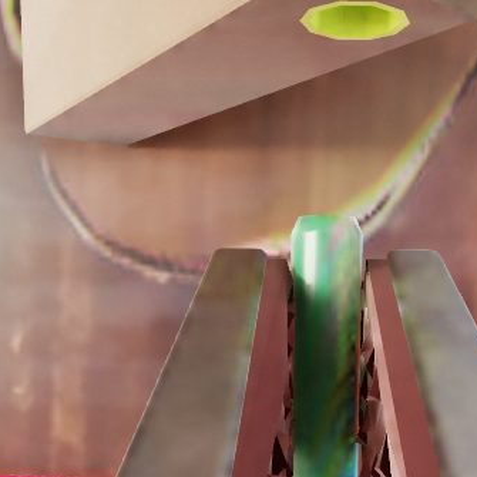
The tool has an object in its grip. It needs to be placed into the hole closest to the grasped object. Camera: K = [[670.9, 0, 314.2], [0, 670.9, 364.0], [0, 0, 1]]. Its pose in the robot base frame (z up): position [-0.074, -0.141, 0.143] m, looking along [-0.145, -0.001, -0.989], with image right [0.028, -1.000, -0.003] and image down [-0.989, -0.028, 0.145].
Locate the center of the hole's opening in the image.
(354, 22)

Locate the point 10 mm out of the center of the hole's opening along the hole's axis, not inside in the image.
(351, 130)

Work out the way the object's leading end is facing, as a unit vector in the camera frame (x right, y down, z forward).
[0.01, -0.99, -0.14]

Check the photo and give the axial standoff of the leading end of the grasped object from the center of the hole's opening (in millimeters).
19 mm

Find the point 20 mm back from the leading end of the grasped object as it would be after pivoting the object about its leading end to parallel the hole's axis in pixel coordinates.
(321, 418)

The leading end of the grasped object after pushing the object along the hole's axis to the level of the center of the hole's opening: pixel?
(333, 13)

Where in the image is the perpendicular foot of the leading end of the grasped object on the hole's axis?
(348, 219)

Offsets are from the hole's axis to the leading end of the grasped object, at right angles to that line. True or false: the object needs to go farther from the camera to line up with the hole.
True

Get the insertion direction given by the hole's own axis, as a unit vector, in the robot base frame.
[1.00, 0.00, 0.00]

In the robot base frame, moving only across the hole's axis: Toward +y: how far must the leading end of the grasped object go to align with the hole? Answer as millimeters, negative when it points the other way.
-2

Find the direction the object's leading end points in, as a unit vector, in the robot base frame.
[1.00, 0.02, 0.00]

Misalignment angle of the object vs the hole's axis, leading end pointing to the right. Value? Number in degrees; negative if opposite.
-1

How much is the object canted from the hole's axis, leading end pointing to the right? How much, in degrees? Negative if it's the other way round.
-1

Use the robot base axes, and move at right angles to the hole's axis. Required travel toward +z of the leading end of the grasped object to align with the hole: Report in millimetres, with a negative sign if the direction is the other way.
-2

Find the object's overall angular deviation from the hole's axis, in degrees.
1 deg
